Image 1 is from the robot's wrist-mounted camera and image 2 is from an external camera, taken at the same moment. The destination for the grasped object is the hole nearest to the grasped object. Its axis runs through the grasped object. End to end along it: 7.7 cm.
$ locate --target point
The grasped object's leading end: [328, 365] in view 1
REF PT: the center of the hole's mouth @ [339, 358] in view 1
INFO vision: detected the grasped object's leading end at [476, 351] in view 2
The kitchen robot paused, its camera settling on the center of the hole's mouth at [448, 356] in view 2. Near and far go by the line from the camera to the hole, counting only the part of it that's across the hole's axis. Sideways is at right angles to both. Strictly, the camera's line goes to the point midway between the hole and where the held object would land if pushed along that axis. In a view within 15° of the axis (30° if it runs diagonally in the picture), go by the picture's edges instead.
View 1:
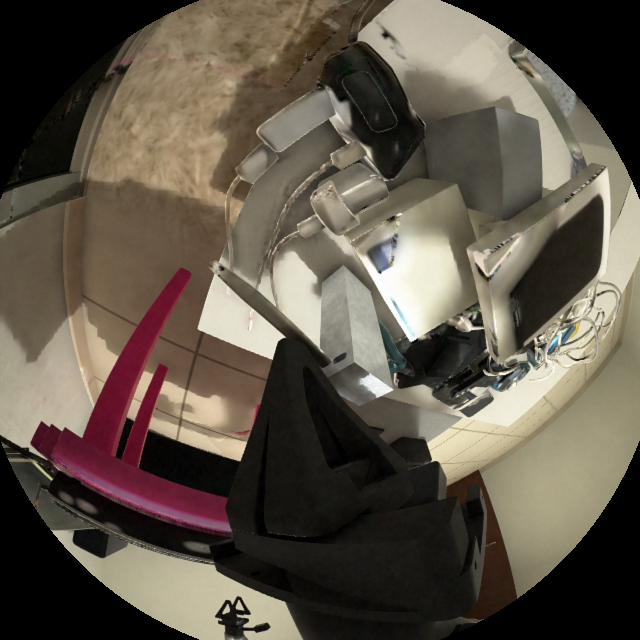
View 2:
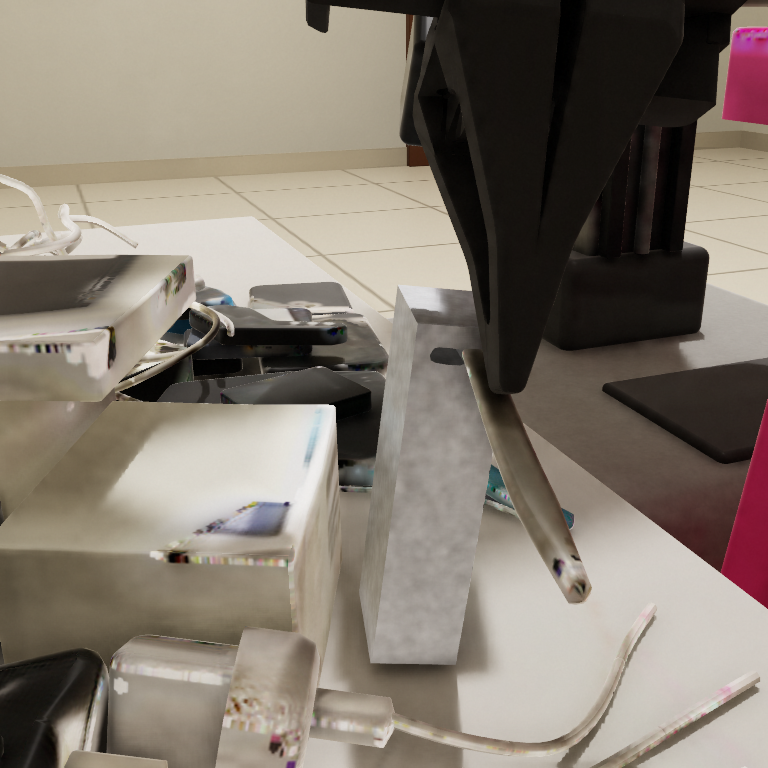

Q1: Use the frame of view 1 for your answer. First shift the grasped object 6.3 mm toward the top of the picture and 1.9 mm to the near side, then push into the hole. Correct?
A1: No. Tilt the grasped object's tail end 6° toward the bottom of the picture and 14° to the near side, pivoting on its leading end. Then make that move, and guide it straight in.
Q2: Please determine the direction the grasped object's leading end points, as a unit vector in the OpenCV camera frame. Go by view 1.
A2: [0.73, 0.66, 0.20]
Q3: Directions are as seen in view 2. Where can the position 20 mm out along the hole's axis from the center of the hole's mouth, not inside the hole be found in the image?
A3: [465, 386]
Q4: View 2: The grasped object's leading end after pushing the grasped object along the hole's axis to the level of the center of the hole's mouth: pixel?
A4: [474, 348]
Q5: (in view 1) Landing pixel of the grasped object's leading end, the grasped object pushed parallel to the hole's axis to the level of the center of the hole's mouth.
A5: [331, 367]
